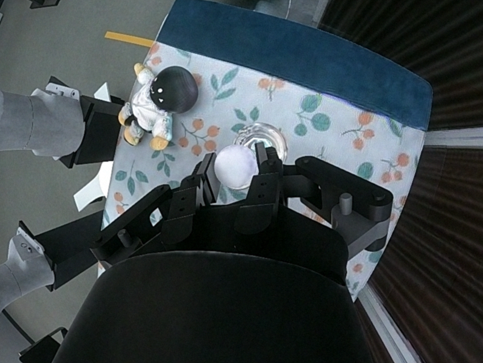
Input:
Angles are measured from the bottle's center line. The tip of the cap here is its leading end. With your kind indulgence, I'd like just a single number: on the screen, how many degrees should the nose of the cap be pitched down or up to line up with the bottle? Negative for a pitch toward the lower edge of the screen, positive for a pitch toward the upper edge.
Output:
+15°
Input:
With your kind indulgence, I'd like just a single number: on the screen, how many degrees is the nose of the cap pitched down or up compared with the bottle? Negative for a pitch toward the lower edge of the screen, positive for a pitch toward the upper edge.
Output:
-15°
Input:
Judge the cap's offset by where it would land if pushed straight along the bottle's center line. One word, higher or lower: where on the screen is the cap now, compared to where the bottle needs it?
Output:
lower
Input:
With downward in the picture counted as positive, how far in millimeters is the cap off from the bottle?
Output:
+11.0 mm
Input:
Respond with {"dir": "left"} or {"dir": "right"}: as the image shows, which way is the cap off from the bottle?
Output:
{"dir": "left"}
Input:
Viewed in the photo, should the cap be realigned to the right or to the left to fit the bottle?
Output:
Right
